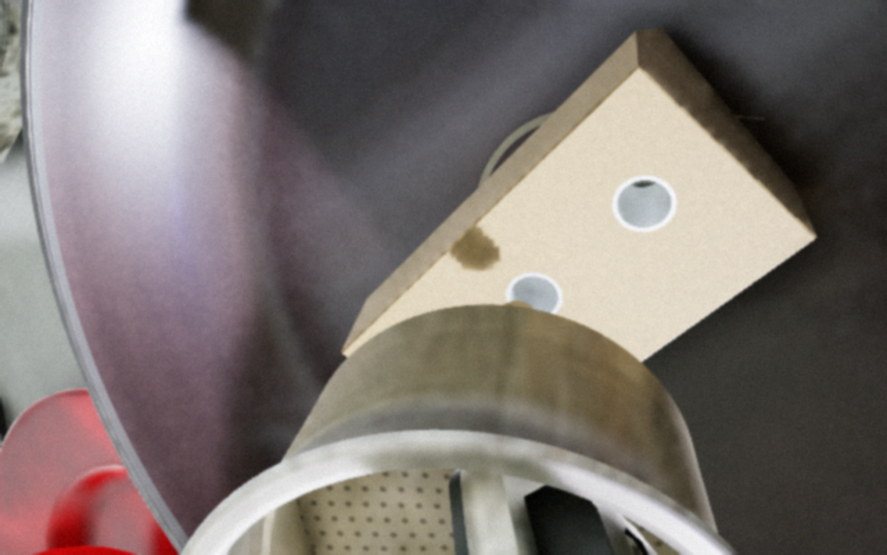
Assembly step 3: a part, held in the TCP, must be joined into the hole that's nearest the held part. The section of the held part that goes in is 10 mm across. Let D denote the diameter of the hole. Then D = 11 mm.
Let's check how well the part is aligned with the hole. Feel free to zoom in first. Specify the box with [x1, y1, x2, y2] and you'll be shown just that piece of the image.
[430, 230, 680, 480]
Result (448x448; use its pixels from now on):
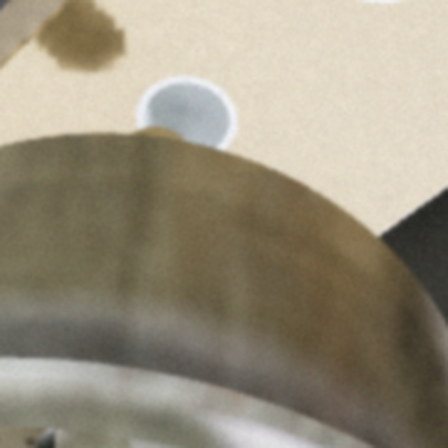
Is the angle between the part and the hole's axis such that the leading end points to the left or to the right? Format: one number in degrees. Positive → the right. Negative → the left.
-2
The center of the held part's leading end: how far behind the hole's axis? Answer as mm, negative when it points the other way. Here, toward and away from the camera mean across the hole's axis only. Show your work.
Leading end at [155, 164], hole at [186, 119]
Gap along the axis ≈ 11.0 mm
Pushed straight in, it lands at [165, 115]
Its miss has a component of 0.5 px toward the viewer
Scale that way ≈ 6.55 px/mm
Offset = 0.5 / 6.55 = 0.1 mm
Final answer: -0.1
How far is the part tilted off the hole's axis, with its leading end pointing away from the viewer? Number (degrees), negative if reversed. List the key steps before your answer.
If it were straight, the part would be seen about 35° from end-on
It's seen about 26° from end-on
Its rear end leans 35 - 26 = 9° toward the viewer, so its leading end points away from the viewer
Final answer: 9
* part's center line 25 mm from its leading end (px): [142, 266]
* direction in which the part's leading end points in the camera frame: [0.14, -0.38, 0.91]
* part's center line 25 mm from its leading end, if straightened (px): [130, 297]
